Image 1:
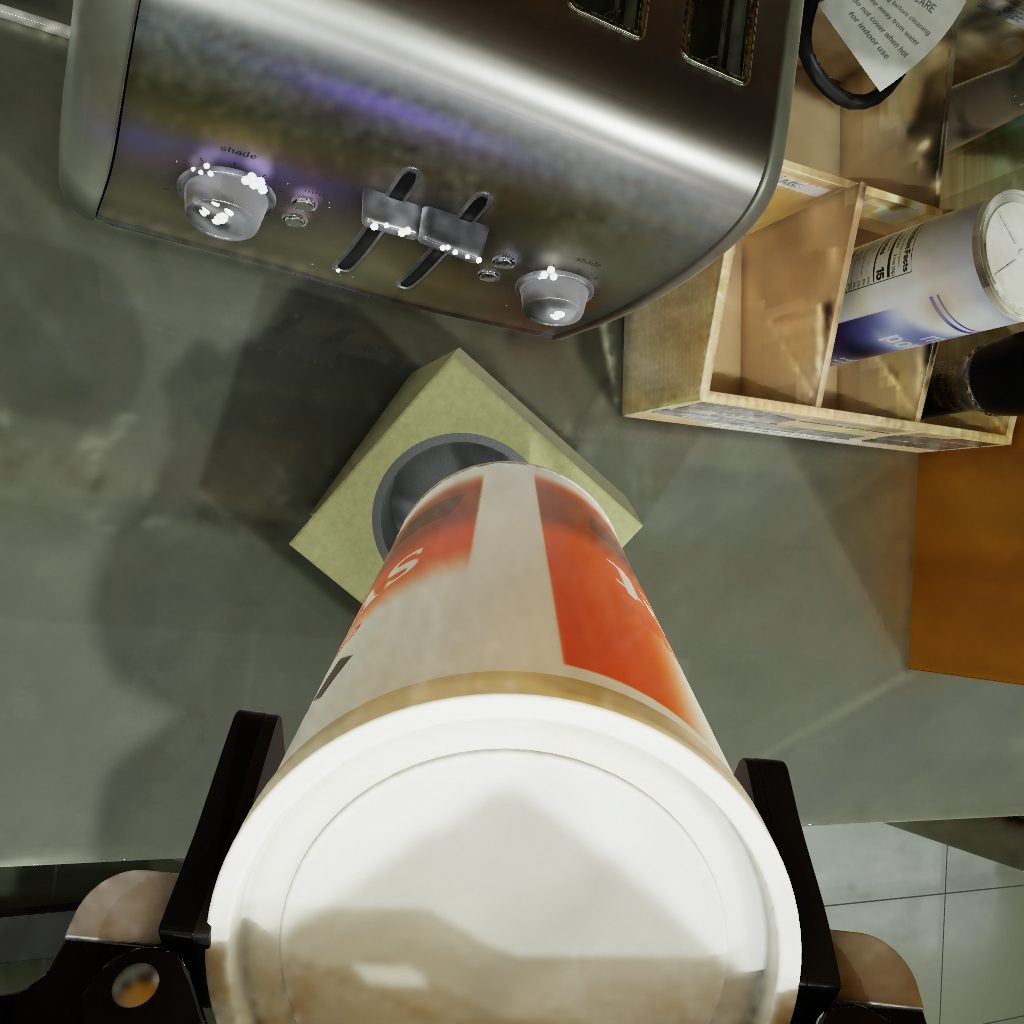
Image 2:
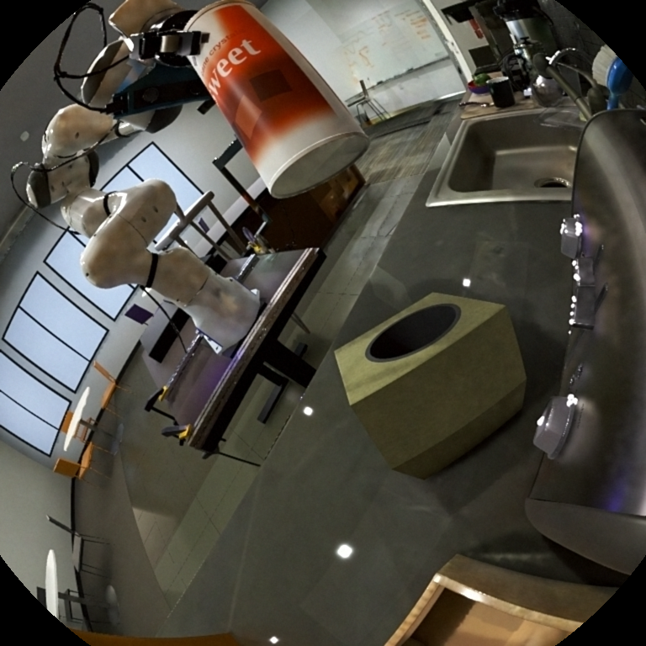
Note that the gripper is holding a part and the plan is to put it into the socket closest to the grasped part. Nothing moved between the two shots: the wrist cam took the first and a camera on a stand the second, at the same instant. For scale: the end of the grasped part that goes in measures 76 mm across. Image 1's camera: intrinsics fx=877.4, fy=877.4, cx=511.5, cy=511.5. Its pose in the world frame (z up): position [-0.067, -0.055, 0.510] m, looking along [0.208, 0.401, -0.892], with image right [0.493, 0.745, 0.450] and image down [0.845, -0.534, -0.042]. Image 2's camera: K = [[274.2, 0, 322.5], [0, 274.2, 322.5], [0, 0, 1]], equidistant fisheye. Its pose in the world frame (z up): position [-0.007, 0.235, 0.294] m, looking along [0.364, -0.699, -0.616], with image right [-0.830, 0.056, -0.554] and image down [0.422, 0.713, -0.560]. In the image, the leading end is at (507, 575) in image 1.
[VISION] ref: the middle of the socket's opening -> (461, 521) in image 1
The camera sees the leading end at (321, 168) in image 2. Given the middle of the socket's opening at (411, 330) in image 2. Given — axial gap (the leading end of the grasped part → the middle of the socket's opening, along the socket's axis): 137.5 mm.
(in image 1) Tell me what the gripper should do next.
Shift the part 22.3 mm to the left and 17.0 mm toward the bottom of the picture. Then slide it straight in.
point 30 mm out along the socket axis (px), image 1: (458, 538)
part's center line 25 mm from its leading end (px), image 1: (506, 599)
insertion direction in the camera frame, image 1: [0.00, -0.24, 0.97]
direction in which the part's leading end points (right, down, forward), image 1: [0.00, -0.22, 0.98]
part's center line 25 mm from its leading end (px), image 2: (303, 141)
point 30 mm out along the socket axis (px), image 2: (395, 298)
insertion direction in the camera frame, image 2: [0.50, 0.85, 0.17]
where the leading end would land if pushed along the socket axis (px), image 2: (419, 341)
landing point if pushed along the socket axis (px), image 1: (507, 487)
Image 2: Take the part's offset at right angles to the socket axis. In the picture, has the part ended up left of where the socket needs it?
No
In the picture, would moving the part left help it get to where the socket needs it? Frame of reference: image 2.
Yes
